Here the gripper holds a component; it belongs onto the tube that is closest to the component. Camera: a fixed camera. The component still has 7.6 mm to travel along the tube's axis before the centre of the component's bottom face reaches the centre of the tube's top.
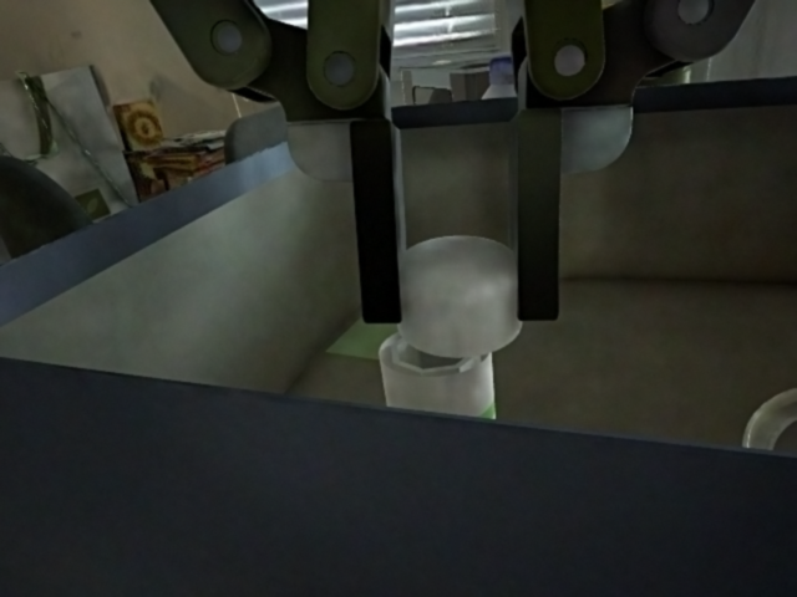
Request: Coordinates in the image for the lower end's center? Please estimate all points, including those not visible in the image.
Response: (459, 321)

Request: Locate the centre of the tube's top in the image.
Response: (434, 347)

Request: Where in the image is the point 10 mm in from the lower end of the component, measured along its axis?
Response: (456, 278)

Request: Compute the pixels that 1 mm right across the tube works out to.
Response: 4.7

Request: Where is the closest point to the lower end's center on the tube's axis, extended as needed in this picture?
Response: (431, 315)

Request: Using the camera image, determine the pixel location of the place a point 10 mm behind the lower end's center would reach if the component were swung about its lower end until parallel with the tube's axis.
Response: (455, 275)

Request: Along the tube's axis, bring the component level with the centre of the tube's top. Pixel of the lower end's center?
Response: (461, 354)

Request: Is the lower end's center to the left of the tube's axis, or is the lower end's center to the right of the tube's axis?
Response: Right

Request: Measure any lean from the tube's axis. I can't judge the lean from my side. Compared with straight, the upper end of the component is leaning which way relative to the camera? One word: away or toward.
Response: toward

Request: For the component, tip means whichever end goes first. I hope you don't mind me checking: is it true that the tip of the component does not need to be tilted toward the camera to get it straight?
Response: No

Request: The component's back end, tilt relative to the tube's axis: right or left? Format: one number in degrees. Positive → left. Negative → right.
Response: -0.9

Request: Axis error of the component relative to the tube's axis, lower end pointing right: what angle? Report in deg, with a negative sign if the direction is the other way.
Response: -0.9

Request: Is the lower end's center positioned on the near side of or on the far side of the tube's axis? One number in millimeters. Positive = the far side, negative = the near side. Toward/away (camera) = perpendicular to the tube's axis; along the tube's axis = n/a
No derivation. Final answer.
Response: -3

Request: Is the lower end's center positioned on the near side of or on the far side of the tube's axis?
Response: Near side
